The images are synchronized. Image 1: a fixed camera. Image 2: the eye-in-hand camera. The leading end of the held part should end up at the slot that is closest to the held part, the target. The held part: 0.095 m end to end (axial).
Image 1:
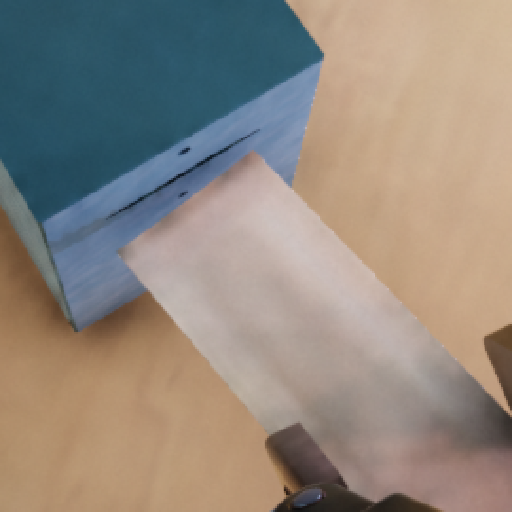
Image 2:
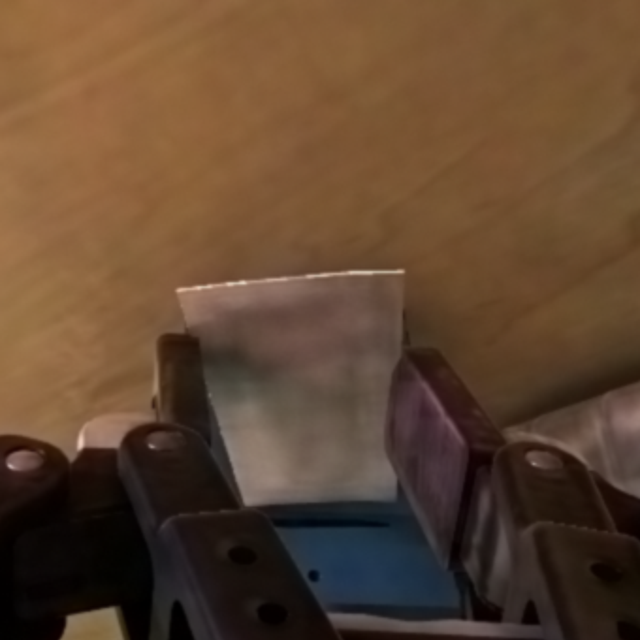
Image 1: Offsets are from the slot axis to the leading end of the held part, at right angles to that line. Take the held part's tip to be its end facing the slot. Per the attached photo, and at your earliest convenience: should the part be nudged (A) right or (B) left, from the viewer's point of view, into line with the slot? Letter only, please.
A
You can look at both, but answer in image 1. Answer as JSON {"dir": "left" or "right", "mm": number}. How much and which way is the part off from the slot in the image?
{"dir": "left", "mm": 2.5}
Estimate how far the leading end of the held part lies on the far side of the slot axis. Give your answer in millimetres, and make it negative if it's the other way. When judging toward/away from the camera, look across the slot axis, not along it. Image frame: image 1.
+2.6
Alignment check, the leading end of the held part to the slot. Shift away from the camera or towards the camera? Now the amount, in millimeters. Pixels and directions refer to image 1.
Towards, 2.6 mm
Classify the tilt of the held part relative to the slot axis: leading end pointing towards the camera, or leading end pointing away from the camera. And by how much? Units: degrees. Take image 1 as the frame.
Away, 12°
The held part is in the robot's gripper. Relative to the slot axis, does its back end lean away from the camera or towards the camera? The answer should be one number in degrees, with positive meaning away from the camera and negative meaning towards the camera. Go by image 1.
-12
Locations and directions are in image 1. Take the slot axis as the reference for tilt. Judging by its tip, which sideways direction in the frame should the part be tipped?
Right
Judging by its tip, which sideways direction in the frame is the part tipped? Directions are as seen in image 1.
Left
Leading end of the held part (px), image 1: [186, 200]
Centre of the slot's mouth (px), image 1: [183, 173]
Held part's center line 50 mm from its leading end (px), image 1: [348, 381]
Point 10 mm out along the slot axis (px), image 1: [209, 214]
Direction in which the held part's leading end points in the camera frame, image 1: [-0.59, -0.62, 0.52]
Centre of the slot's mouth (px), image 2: [310, 523]
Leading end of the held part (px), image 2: [319, 502]
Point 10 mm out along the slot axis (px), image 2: [312, 499]
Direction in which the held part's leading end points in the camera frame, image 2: [0.23, 0.57, 0.79]
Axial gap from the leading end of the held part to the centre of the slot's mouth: 4.3 mm
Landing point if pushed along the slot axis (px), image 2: [318, 512]
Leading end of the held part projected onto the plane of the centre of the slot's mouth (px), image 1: [174, 183]
